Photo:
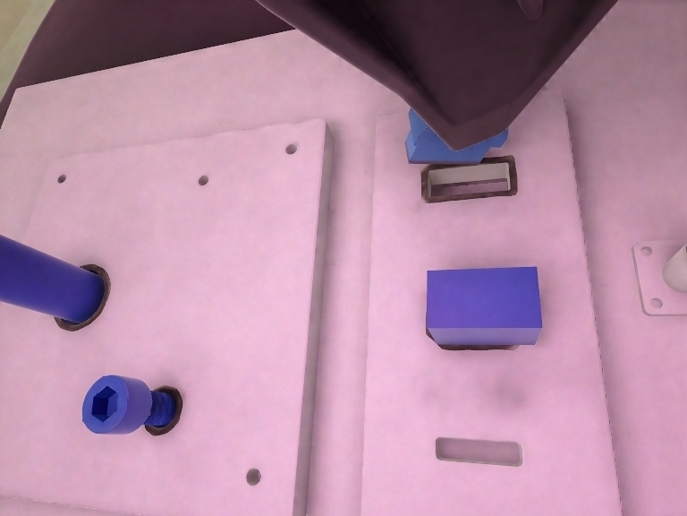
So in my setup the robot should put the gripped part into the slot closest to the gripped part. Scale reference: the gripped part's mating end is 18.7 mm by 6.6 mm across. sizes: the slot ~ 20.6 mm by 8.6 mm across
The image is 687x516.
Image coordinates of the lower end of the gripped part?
(441, 153)
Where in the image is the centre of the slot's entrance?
(467, 179)
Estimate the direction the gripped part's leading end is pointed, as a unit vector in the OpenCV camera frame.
[-0.15, 0.41, 0.90]
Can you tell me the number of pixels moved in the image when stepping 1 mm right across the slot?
4.0
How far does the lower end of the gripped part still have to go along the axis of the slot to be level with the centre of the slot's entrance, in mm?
7 mm
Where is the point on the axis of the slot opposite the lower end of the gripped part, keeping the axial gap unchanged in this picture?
(466, 165)
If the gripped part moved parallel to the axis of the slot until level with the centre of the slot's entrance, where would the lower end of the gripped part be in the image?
(444, 167)
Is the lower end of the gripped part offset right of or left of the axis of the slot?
Left
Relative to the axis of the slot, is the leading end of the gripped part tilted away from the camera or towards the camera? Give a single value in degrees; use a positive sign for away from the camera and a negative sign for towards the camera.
-3
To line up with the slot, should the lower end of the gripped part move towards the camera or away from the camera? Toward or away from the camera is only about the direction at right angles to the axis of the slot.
Towards
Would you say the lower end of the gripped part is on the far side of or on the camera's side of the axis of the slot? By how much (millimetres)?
5 mm to the far side
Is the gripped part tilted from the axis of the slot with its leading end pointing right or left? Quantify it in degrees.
25° left
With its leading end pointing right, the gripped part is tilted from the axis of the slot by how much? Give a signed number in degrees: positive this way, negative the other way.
-25
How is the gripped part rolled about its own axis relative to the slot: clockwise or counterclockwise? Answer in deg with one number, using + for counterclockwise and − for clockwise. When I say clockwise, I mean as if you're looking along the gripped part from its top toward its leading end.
9
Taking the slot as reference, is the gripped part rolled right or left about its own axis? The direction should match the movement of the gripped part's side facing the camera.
Right
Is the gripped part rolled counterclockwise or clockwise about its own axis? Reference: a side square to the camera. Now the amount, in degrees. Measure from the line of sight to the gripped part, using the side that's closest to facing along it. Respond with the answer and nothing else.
34° counterclockwise
